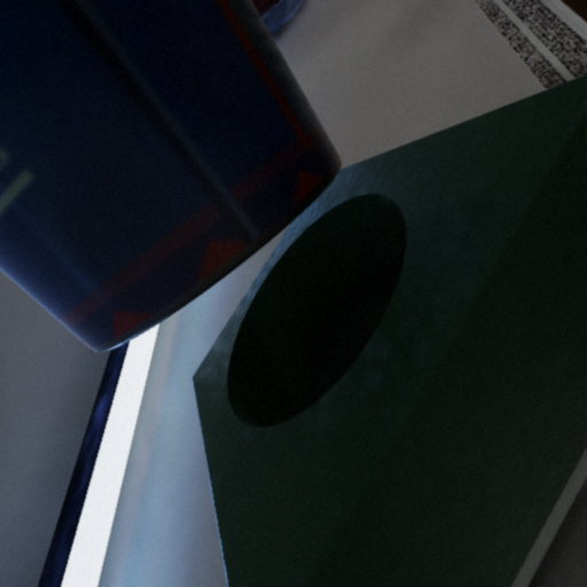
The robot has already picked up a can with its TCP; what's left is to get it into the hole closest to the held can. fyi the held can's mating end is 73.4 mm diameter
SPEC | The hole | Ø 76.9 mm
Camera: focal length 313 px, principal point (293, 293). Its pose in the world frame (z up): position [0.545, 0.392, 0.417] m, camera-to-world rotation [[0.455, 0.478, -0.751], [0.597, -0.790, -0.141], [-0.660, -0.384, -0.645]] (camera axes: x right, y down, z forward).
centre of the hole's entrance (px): (298, 298)
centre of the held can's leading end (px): (221, 248)
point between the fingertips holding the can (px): (15, 57)
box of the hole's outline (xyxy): [227, 194, 405, 427]
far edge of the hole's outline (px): (266, 277)
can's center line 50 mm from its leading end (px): (64, 54)
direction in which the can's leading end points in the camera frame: [0.56, 0.75, 0.35]
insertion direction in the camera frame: [0.76, 0.51, 0.40]
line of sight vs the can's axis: 84°
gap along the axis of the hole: 28 mm
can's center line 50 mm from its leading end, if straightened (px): (3, 105)
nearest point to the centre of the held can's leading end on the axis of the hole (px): (220, 246)
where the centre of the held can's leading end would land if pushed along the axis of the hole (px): (302, 302)

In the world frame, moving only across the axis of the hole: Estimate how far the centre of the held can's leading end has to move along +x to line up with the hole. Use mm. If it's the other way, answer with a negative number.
-4

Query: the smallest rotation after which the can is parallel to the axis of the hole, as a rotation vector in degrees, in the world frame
[17, 5, 5]

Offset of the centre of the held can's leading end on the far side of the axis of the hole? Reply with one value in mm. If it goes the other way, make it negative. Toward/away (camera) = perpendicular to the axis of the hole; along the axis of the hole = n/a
-4

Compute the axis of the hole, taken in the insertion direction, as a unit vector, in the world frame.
[0.29, 0.00, -0.96]

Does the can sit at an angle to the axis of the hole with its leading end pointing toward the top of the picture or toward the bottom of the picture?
down

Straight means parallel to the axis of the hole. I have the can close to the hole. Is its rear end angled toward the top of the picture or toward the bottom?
Top

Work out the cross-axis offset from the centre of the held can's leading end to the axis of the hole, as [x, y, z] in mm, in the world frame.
[-3.7, -0.3, -1.1]
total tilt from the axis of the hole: 18°
